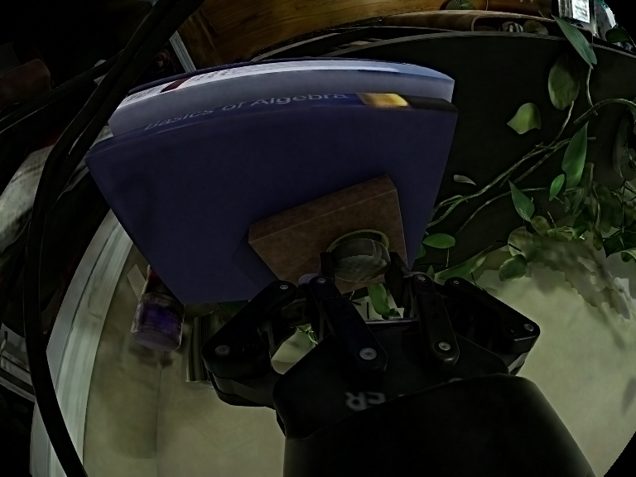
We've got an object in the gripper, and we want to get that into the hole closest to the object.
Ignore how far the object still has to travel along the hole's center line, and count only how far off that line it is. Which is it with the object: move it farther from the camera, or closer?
Move it farther from the camera, 4 mm.

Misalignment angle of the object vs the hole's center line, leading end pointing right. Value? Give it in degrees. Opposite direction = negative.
9

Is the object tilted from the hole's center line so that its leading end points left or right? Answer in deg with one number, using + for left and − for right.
-9

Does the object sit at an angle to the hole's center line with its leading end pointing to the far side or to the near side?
near side
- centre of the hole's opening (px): (357, 251)
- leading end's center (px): (357, 251)
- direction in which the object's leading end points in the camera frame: [0.00, -0.79, 0.62]
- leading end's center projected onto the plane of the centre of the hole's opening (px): (356, 247)
